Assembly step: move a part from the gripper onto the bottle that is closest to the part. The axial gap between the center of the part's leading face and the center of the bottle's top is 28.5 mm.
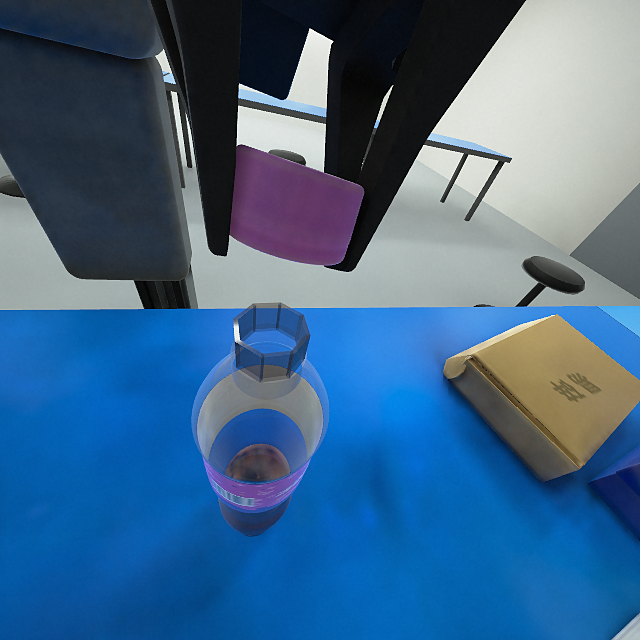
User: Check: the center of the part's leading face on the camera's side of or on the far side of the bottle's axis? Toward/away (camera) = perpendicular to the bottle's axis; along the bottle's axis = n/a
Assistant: Far side
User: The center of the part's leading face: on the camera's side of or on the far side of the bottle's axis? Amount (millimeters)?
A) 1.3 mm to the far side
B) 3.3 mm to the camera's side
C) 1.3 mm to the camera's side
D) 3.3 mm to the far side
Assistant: D
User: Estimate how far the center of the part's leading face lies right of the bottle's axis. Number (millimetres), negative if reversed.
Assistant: 1.5
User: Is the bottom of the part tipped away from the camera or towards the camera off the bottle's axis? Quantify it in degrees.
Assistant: Towards, 13°
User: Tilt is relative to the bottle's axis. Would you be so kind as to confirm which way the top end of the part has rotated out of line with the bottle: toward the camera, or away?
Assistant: Away
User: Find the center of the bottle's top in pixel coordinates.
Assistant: (272, 326)
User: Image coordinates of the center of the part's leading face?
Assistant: (286, 240)
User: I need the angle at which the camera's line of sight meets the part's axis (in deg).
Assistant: 75°
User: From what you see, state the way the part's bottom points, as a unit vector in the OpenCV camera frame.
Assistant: [-0.29, 0.83, 0.48]
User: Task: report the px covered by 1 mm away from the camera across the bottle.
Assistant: 2.3
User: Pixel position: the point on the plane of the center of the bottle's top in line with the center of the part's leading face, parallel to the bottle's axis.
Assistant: (277, 320)
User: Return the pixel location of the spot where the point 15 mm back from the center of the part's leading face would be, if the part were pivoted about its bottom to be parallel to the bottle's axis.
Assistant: (294, 176)
